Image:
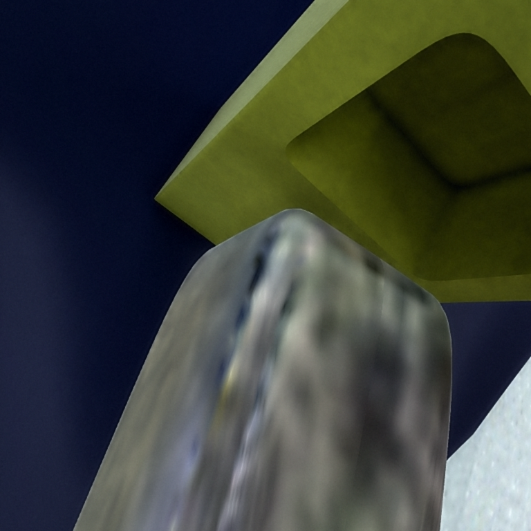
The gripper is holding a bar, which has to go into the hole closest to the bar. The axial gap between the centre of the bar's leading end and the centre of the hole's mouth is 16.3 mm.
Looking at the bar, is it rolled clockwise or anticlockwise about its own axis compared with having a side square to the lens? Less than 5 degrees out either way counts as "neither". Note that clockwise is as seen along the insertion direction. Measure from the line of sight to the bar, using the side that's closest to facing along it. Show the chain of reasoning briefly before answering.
Across its leading end, its midline runs from (249, 224) to (379, 303)
Square to the camera, that would run from (237, 245) to (409, 290)
So it's rolled about 35° clockwise
Final answer: clockwise
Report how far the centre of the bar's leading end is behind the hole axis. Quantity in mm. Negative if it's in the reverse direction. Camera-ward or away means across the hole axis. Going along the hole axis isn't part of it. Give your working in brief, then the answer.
Leading end at (320, 267), hole at (436, 199)
Gap along the axis ≈ 16.3 mm
Pushed straight in, it lands at (347, 214)
Its miss has a component of 45.1 px away from the viewer
Scale that way ≈ 2.67 px/mm
Offset = 45.1 / 2.67 = 16.9 mm
Final answer: 16.9
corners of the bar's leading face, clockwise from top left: (213, 244), (300, 195), (443, 294), (332, 310)
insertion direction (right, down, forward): [0.45, -0.82, 0.36]
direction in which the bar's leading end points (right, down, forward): [0.29, -0.87, 0.39]
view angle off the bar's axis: 65 degrees
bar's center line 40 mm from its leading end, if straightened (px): (238, 432)
